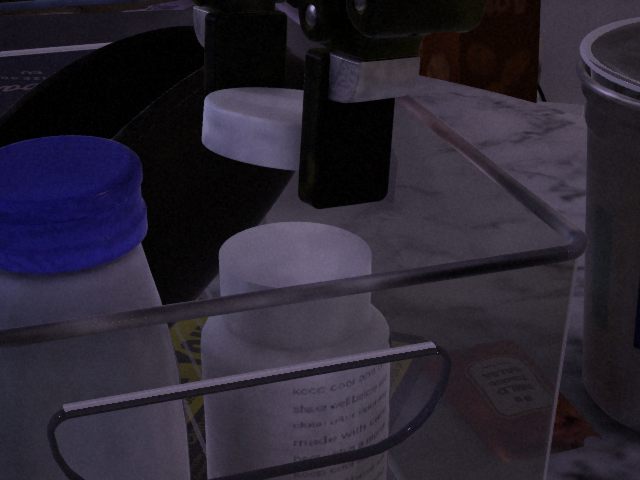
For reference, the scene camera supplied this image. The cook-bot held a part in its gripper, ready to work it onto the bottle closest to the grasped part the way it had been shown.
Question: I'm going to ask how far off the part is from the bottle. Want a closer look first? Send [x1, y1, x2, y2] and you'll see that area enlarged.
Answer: [150, 30, 460, 340]
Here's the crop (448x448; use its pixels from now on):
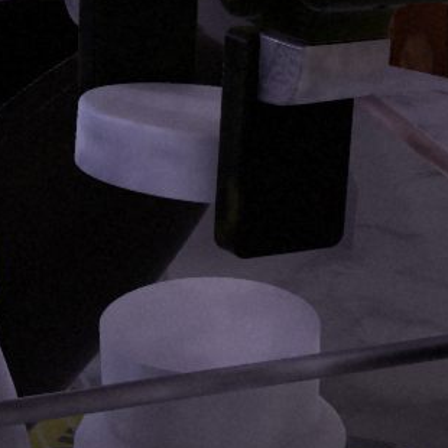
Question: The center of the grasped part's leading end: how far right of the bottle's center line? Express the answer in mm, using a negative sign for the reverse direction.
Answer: -0.4
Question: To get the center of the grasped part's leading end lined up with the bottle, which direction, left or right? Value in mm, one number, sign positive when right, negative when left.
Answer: +0.4
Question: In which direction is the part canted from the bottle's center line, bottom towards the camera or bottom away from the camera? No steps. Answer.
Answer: Towards
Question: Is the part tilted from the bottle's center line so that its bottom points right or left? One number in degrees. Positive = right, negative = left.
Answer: -6
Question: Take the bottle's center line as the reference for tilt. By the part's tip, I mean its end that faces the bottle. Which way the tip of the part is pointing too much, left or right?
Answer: It points too much to the left.
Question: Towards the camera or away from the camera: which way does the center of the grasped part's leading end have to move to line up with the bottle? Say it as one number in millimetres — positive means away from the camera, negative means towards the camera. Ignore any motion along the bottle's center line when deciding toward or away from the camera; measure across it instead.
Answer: +0.1
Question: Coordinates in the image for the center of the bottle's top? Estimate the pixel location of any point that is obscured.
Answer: (209, 322)
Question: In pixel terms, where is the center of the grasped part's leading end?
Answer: (206, 172)
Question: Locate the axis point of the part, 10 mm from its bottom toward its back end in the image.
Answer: (212, 116)
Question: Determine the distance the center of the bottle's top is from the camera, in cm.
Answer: 30.8 cm
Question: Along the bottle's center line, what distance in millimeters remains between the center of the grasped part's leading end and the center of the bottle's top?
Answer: 29.6 mm
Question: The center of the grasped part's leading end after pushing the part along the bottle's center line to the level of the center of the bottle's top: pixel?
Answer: (207, 322)
